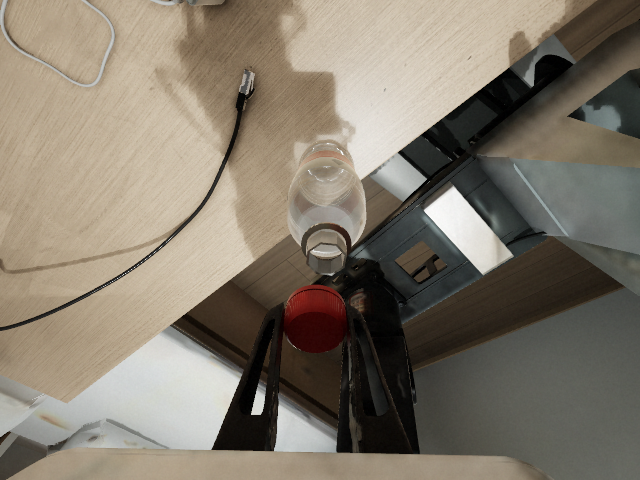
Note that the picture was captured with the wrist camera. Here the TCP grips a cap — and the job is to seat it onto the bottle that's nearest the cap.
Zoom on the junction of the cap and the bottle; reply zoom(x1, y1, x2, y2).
zoom(260, 230, 400, 370)
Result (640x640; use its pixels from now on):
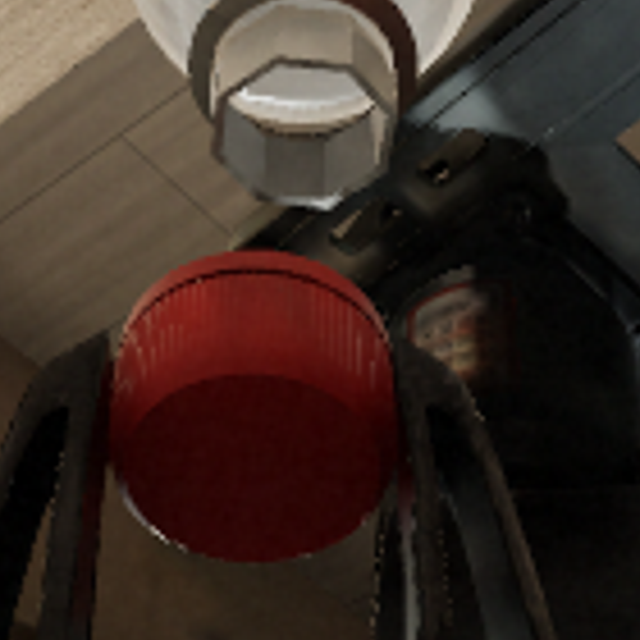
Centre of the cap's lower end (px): (255, 360)
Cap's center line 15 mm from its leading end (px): (252, 457)
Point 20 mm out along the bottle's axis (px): (302, 231)
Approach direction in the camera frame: [0.02, -0.52, 0.85]
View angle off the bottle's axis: 35 deg
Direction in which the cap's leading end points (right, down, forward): [0.01, -0.45, 0.89]
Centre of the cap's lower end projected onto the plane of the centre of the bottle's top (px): (263, 179)
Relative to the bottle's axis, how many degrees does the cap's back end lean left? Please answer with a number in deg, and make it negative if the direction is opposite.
-1
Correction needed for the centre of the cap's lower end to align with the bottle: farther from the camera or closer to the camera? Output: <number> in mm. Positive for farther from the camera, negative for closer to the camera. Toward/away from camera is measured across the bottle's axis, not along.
-7.6
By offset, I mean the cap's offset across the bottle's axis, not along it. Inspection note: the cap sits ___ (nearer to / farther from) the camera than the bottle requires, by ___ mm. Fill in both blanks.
Farther from, 7.6 mm
